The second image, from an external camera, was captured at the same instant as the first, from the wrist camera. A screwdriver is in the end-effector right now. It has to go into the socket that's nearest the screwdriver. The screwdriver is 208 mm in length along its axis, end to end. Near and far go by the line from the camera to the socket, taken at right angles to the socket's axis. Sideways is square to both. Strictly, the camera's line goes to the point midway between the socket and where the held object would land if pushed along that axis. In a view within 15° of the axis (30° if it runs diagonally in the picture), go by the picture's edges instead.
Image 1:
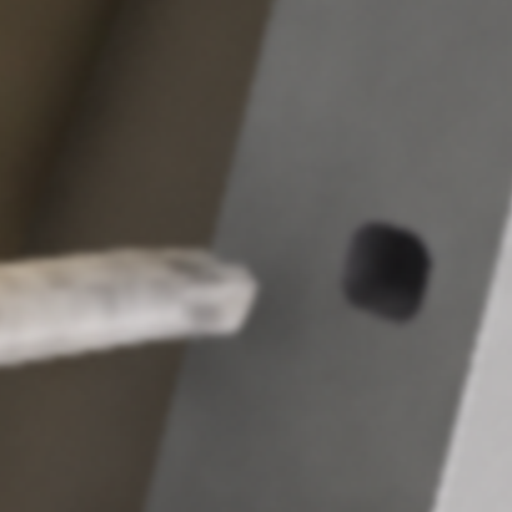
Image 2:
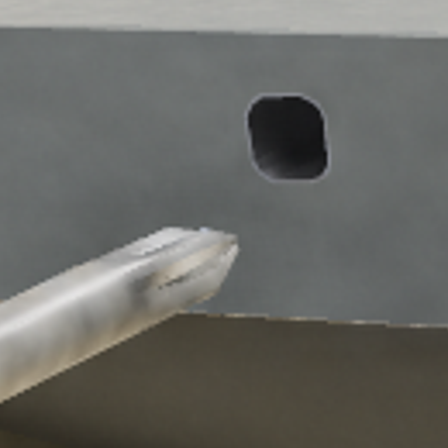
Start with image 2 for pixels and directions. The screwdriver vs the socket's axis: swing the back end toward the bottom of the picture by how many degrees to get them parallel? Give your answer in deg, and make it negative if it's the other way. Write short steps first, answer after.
Leading end at (230, 243)
20 mm back along its center line: (67, 322)
If it were straight, that would be at (66, 327)
The difference has a component of 4.1 px toward the top of the picture
At about 15.68 px/mm, that's 4.1 / 15.68 = 0.3 mm
Its back end leans asin(0.3 / 20) = 1° that way, so its leading end points toward the bottom of the picture
Answer: 1
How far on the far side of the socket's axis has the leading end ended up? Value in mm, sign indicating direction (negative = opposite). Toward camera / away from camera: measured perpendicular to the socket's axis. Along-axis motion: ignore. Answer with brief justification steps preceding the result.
Image 2: leading end at (230, 243), socket at (288, 138)
Image 1: leading end at (248, 288), socket at (385, 272)
Let g be the gap along the axis, d the offset away from image 2's camera, and s the offset downward in image 2
s ≈ 4.5 mm
In image 2 it looks 6.6 mm out along the axis: 0.57 g + 0.82 d - 0.01 s = 6.6
In image 1 it looks 0.2 mm across the axis (down is positive): -1.0 d - 0.01 s = 0.2
Solving: g = 12.0 mm, d = -0.2 mm
Answer: -0.2
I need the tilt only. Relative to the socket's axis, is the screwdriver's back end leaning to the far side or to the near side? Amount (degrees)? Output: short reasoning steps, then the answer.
If it were straight, the screwdriver would be seen about 36° from end-on
It's seen about 35° from end-on
Its back end leans 36 - 35 = 1° to the near side, so its leading end points to the far side
Answer: Near side, 1°
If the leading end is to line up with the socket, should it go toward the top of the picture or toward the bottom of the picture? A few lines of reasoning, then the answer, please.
Leading end at (230, 243), socket at (288, 138)
Gap along the axis ≈ 11.8 mm
Pushed straight in, it lands at (320, 196)
Its miss has a component of 66.2 px toward the bottom of the picture
Scale that way ≈ 14.59 px/mm
Offset = 66.2 / 14.59 = 4.5 mm
Answer: Up
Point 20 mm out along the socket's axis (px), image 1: (253, 285)
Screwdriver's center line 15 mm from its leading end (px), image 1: (143, 302)
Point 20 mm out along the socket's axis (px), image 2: (131, 216)
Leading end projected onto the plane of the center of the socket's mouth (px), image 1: (325, 280)
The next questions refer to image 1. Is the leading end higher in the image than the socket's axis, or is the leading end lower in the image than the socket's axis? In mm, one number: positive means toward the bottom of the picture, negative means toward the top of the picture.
0.2
